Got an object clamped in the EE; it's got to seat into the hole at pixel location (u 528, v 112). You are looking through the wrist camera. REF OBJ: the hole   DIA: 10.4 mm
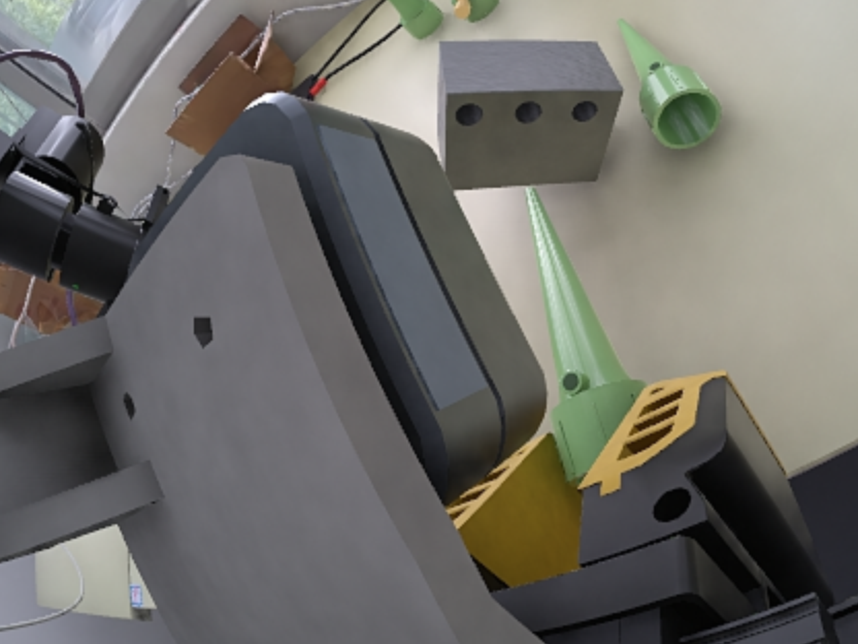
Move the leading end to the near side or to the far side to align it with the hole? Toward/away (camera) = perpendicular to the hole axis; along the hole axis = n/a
Near side
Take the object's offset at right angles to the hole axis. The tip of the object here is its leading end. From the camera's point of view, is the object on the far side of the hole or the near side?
The far side
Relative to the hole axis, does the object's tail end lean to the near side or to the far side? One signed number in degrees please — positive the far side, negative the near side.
+1
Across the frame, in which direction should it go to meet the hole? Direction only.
right
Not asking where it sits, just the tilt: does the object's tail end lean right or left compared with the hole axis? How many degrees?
1 degree right
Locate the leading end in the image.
(529, 188)
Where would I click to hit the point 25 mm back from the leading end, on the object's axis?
(546, 241)
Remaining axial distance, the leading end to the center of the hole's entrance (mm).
26 mm
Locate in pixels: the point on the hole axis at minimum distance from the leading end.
(542, 157)
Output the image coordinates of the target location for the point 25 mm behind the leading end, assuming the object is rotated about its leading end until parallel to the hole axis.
(544, 241)
